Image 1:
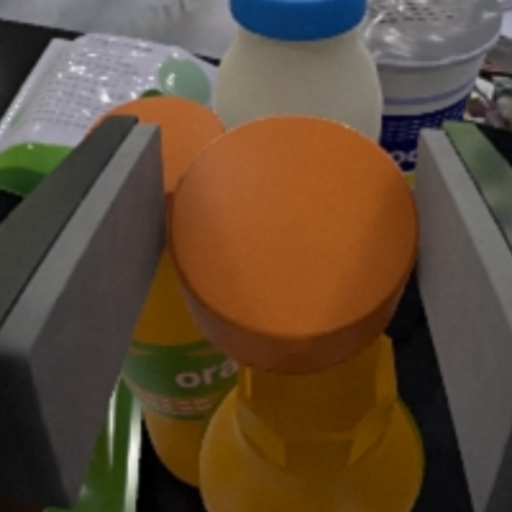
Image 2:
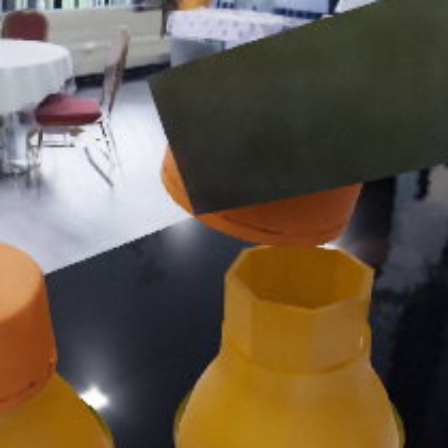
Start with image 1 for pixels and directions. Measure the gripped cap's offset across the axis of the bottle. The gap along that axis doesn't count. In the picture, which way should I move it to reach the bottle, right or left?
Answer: right
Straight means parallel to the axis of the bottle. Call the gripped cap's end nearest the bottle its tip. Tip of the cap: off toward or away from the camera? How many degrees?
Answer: Away, 14°
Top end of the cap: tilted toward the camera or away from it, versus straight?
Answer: Toward
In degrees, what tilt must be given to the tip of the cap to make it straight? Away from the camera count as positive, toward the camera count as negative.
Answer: -14°
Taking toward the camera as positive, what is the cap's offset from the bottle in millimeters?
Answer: -7.8 mm
